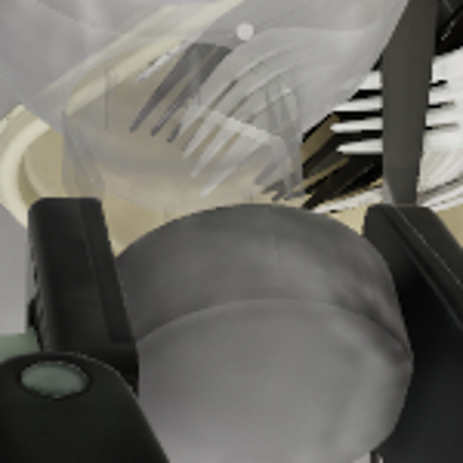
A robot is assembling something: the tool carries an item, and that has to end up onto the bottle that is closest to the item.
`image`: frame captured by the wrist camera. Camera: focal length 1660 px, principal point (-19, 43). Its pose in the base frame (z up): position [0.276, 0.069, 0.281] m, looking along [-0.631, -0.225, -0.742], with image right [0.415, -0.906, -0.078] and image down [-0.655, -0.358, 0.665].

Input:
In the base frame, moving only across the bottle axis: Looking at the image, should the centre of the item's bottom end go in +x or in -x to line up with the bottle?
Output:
+x
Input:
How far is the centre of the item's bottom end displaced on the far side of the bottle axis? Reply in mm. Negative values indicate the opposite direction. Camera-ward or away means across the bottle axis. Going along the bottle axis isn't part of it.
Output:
6
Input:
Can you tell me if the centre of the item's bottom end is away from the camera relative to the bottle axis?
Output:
yes
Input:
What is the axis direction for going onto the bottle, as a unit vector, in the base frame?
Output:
[0.00, 0.00, -1.00]
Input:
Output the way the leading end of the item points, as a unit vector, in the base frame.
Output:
[-0.05, 0.08, -1.00]
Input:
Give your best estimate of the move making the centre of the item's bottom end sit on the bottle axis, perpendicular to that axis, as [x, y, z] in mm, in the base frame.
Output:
[2.2, 7.4, 0.0]
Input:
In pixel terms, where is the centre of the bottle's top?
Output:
(182, 192)
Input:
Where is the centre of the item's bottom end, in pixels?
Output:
(238, 302)
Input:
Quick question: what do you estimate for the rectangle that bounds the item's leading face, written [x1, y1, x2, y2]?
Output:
[87, 198, 391, 395]
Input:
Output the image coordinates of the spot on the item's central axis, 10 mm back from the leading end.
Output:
(253, 386)
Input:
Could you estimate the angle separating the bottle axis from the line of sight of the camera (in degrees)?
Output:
46.8 degrees
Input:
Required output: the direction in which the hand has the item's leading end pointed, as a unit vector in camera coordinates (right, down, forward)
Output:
[-0.02, -0.66, 0.75]
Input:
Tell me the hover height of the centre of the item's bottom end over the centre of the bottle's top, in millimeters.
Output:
10 mm
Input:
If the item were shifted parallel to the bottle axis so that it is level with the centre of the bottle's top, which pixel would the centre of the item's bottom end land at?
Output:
(235, 229)
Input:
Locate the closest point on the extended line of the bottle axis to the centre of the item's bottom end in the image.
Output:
(183, 265)
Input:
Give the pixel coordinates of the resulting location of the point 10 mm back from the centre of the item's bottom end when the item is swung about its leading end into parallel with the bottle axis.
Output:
(242, 386)
